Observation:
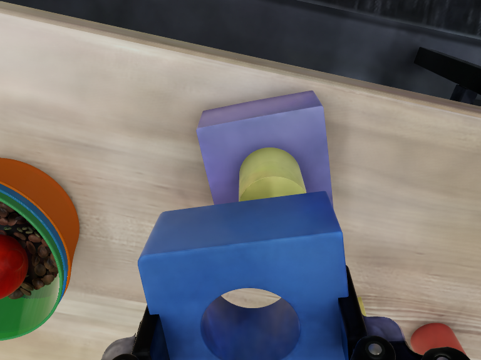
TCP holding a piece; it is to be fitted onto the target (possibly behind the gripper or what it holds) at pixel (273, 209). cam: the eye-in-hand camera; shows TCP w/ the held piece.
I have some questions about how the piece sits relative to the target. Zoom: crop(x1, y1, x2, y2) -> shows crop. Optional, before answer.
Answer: crop(140, 110, 390, 360)
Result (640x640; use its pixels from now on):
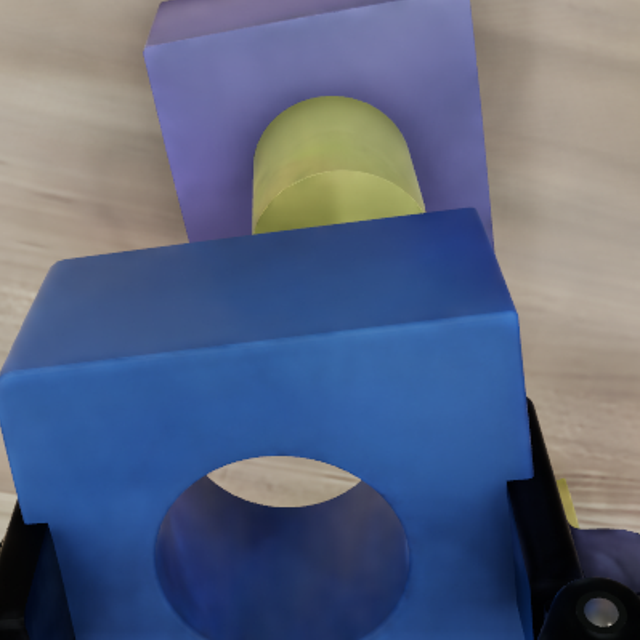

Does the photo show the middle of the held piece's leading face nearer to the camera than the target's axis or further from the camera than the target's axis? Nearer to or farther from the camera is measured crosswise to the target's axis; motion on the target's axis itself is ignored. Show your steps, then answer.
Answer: Leading end at [287, 421], target at [341, 254]
Gap along the axis ≈ 37.4 mm
Pushed straight on, it lands at [285, 310]
Its miss has a component of 53.1 px further from the camera
Scale that way ≈ 4.05 px/mm
Offset = 53.1 / 4.05 = 13.1 mm
=> Further

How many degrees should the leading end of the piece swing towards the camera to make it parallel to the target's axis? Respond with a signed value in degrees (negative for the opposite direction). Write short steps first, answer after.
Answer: Leading end at [287, 421]
30 mm back along its center line: [283, 529]
If it were straight, that would be at [289, 541]
The difference has a component of 12.3 px nearer to the camera
At about 4.82 px/mm, that's 12.3 / 4.82 = 2.6 mm
Its back end leans asin(2.6 / 30) = 5° that way, so its leading end points further from the camera
=> +5

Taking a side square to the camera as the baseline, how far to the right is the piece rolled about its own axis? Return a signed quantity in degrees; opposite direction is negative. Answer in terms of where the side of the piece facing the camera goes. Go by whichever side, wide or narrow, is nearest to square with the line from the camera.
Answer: -10
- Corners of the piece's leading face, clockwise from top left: [40, 260], [477, 204], [511, 566], [127, 603]
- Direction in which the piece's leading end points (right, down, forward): [0.04, -0.35, 0.94]
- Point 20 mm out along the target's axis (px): [347, 305]
